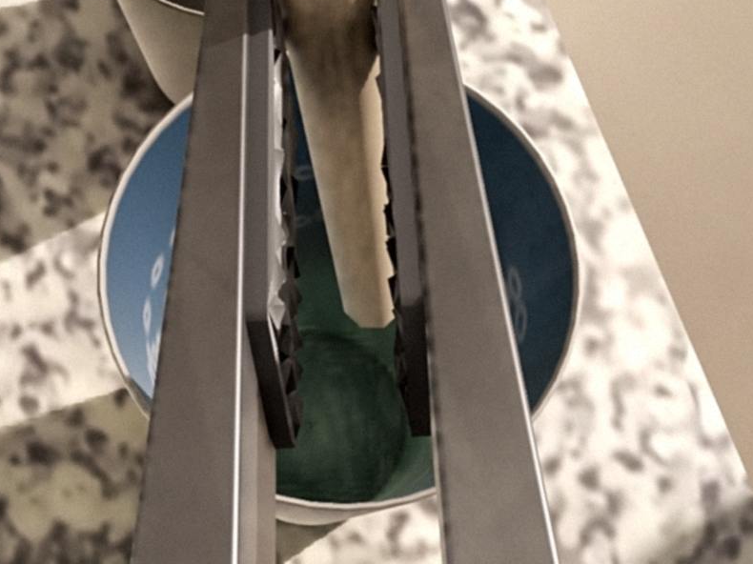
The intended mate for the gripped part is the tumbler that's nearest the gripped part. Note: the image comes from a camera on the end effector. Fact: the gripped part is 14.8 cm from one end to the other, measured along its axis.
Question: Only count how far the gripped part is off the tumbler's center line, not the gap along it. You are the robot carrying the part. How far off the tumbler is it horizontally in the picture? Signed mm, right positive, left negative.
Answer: +7.0 mm
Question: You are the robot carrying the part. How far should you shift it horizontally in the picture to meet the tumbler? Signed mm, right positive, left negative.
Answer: -7.0 mm
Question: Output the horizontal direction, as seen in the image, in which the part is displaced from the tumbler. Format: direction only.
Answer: right
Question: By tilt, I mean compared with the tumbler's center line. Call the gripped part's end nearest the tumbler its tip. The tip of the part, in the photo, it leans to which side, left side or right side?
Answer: right
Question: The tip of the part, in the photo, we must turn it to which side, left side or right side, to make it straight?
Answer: left
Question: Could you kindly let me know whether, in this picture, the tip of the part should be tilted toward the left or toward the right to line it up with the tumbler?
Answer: The tip should be tilted toward the left.
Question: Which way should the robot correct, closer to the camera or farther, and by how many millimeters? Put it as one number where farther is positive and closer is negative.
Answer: +6.4 mm
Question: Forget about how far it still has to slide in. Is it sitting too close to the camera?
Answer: Yes
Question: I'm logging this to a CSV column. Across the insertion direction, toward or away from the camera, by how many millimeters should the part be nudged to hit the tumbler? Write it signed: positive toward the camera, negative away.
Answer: -6.4
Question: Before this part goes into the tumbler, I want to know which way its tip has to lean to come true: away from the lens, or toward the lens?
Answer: Toward the lens
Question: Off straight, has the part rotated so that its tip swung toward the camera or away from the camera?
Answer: Away from the camera
